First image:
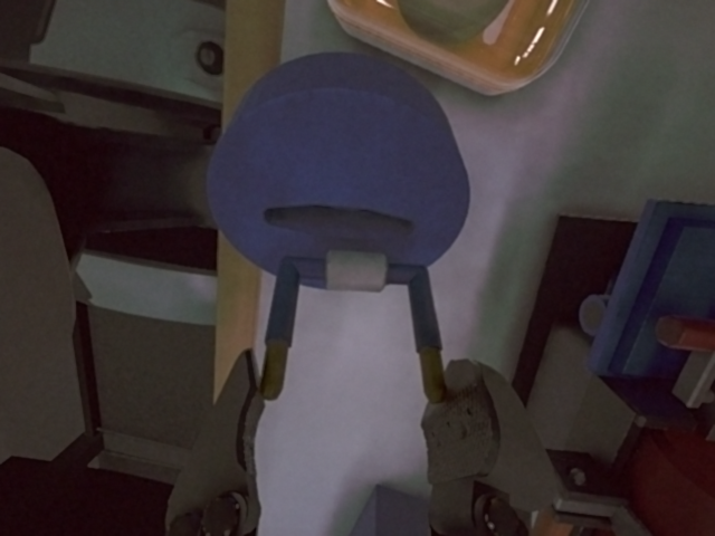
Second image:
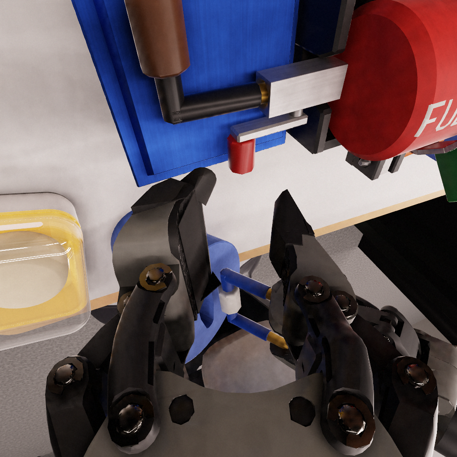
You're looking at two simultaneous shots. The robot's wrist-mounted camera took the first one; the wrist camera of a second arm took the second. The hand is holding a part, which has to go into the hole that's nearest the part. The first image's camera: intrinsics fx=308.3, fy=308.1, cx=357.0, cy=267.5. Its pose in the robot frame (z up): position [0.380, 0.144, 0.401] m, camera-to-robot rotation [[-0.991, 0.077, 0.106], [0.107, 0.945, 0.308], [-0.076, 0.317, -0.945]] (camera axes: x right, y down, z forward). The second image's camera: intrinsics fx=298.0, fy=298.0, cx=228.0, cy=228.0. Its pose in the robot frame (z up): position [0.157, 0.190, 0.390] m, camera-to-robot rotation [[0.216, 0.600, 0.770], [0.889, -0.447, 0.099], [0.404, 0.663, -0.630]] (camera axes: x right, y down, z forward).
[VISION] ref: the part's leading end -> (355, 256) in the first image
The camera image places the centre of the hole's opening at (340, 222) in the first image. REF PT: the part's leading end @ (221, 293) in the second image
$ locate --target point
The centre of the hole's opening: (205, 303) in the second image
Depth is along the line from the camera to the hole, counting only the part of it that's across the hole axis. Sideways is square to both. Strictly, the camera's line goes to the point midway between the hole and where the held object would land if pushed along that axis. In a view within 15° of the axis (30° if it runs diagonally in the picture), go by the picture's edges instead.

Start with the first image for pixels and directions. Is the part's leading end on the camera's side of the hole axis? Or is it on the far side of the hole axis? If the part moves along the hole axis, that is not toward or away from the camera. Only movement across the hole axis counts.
far side
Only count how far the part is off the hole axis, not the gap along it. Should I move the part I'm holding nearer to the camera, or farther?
I should move it nearer.
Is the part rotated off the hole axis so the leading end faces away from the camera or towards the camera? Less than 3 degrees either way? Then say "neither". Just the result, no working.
neither
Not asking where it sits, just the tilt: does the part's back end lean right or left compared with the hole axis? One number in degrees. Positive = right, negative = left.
1
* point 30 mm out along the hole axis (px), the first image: (337, 273)
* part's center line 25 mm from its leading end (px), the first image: (355, 299)
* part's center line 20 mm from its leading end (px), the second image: (240, 302)
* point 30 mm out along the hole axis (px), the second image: (233, 317)
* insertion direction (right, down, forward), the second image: [-0.83, -0.30, 0.47]
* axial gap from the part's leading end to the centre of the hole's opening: 10.5 mm
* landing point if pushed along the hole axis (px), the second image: (211, 288)
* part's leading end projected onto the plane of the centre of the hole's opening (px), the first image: (355, 240)
